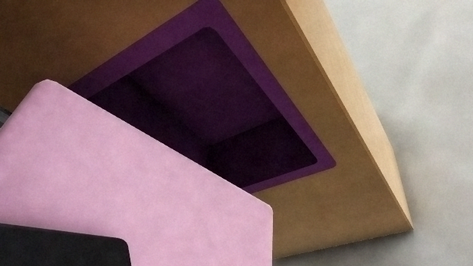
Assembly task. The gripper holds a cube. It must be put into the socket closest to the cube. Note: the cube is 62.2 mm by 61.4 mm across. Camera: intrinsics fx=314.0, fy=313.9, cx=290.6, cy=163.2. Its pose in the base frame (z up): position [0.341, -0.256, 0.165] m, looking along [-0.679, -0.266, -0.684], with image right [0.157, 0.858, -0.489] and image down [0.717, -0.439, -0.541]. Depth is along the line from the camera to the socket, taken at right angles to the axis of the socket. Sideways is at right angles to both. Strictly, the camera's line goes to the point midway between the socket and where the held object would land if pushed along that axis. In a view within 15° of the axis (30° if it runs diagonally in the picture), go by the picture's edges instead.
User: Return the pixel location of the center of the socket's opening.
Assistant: (201,140)
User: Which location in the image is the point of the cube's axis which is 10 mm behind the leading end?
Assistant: (111,230)
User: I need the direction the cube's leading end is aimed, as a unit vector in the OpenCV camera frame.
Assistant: [-0.02, -0.80, 0.60]
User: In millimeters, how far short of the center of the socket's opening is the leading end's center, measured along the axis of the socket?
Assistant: 28 mm
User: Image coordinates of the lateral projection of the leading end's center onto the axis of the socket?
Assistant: (184,209)
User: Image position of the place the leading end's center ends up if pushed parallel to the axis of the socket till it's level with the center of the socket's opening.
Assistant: (150,127)
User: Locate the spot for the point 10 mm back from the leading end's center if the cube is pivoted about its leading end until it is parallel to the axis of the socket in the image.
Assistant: (110,230)
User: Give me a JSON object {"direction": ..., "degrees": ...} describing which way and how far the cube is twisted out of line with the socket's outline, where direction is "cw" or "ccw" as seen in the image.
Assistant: {"direction": "ccw", "degrees": 9}
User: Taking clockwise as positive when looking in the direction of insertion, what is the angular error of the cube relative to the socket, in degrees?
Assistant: -9°
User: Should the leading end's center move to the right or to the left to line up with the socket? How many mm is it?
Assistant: 17 mm right
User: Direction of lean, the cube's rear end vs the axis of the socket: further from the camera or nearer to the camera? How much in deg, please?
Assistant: 1° further
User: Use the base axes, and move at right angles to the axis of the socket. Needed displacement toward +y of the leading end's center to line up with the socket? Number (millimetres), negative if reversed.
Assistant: 10
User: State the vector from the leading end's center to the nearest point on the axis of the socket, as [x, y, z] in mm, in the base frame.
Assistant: [2.0, 10.4, -13.4]
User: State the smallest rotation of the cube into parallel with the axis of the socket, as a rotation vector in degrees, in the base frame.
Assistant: [0, -2, 0]
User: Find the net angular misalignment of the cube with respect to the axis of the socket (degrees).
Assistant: 2
